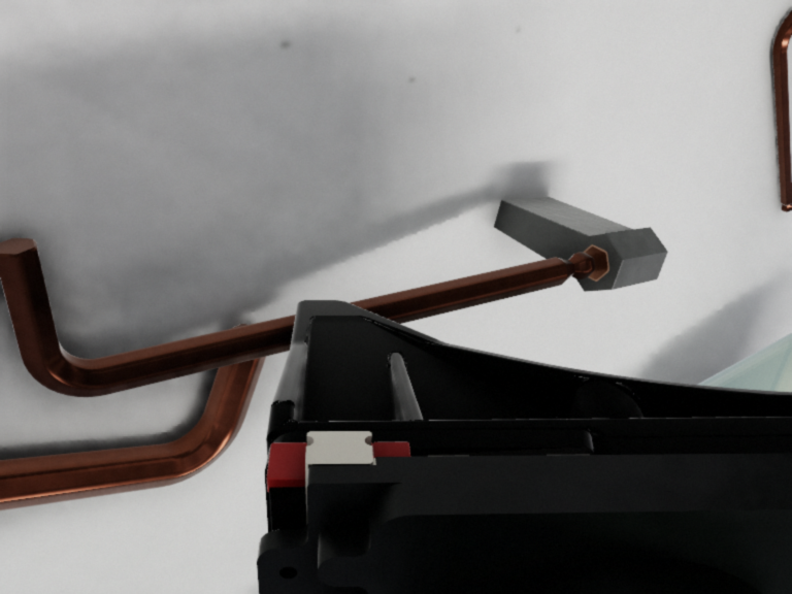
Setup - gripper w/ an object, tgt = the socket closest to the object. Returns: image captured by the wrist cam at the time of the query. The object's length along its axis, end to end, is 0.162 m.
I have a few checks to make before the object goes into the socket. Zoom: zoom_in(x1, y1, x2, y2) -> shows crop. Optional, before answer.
zoom_in(500, 210, 630, 340)
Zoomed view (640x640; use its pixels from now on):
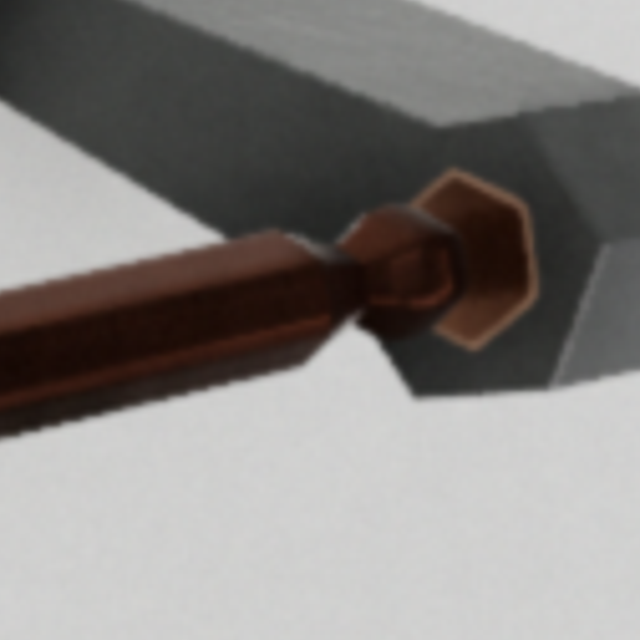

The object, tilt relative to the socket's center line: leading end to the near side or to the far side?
near side

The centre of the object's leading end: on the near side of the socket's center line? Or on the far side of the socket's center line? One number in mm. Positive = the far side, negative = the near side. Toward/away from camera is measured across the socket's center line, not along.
0.2

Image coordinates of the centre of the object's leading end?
(446, 262)

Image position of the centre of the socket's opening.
(463, 259)

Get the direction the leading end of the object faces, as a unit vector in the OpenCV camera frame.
[0.89, -0.19, 0.42]

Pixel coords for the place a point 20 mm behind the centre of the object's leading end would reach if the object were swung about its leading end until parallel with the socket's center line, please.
(260, 296)

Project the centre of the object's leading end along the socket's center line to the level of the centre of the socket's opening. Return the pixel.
(460, 260)

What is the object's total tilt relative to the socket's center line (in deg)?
16.7
